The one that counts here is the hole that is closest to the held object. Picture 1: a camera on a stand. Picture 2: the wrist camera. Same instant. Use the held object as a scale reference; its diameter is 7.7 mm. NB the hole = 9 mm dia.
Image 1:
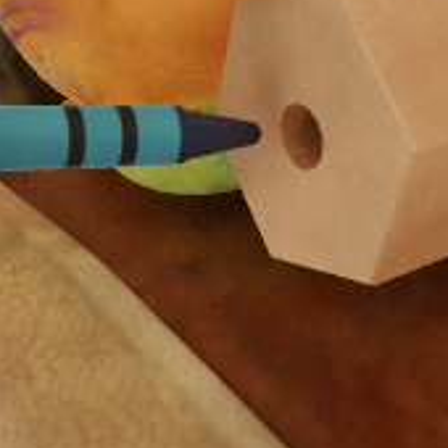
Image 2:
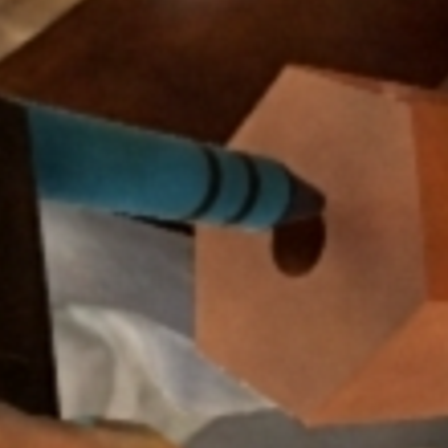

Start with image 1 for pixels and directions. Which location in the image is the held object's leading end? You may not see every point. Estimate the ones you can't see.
(259, 133)
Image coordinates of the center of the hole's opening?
(301, 137)
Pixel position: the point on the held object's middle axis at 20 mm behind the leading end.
(112, 136)
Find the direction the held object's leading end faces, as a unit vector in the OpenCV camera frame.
[0.88, -0.03, 0.47]
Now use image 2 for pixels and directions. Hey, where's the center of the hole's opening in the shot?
(297, 238)
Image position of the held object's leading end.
(318, 203)
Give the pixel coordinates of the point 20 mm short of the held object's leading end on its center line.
(215, 186)
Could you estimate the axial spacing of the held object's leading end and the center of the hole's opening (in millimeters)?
2.2
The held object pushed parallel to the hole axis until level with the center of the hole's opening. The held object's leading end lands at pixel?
(331, 204)
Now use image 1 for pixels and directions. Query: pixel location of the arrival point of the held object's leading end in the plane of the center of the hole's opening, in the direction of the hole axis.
(272, 129)
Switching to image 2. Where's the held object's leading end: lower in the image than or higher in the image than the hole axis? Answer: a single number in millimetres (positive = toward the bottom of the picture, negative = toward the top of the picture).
-4.2
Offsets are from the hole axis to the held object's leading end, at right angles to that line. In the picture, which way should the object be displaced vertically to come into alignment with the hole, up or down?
Down
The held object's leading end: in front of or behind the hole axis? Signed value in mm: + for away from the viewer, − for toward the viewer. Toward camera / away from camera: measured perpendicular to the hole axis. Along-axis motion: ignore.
-4.6
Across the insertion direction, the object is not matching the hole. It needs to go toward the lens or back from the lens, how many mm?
Back from the lens, 4.6 mm.
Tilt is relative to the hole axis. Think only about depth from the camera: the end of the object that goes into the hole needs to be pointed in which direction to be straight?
Toward the camera
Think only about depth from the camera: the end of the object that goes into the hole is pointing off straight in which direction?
Away from the camera
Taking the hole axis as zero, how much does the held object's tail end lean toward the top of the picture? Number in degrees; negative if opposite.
1
